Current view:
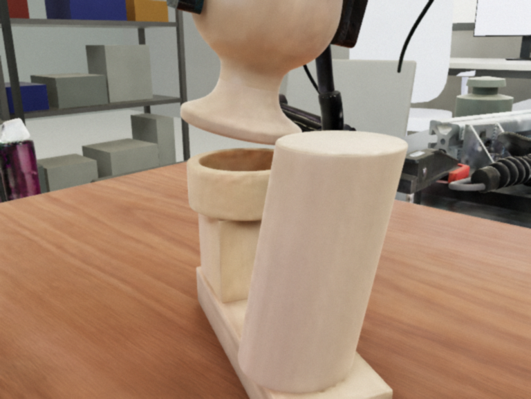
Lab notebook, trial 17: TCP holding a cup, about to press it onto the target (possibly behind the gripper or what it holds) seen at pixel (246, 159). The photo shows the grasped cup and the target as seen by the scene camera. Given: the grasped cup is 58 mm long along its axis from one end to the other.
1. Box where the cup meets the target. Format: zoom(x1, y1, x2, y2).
zoom(100, 10, 380, 290)
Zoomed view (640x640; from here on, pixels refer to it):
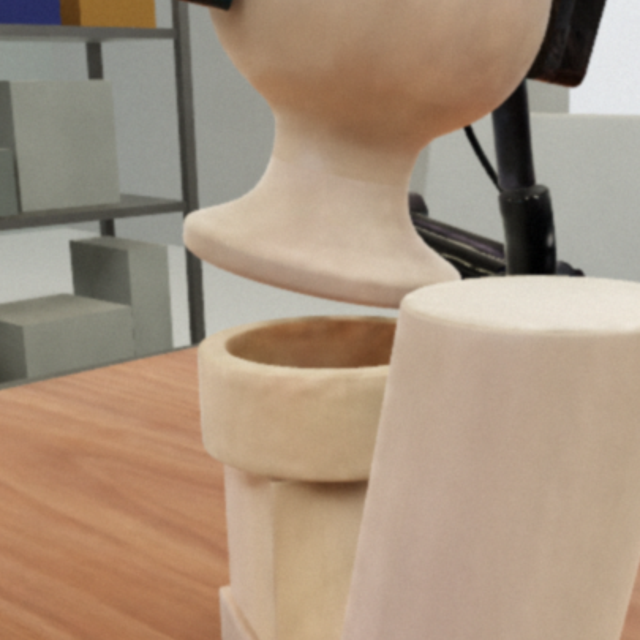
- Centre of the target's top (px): [334, 341]
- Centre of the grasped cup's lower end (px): [319, 271]
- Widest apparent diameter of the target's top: 273 px
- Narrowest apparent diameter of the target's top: 60 px
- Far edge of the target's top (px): [333, 314]
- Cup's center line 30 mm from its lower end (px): [362, 65]
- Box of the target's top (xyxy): [197, 314, 470, 374]
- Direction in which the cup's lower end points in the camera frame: [-0.22, 0.93, 0.30]
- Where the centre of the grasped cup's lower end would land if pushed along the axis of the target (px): [321, 336]

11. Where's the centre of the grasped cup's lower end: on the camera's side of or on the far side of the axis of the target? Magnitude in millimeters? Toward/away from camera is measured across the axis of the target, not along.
Far side, 3.7 mm

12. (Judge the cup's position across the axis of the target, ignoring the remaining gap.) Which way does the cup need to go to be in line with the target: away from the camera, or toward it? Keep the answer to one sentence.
It needs to go toward the camera.

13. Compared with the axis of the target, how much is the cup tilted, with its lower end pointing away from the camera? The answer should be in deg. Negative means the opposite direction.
1

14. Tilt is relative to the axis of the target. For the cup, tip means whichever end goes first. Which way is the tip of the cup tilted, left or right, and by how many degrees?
Left, 13 degrees
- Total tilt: 13°
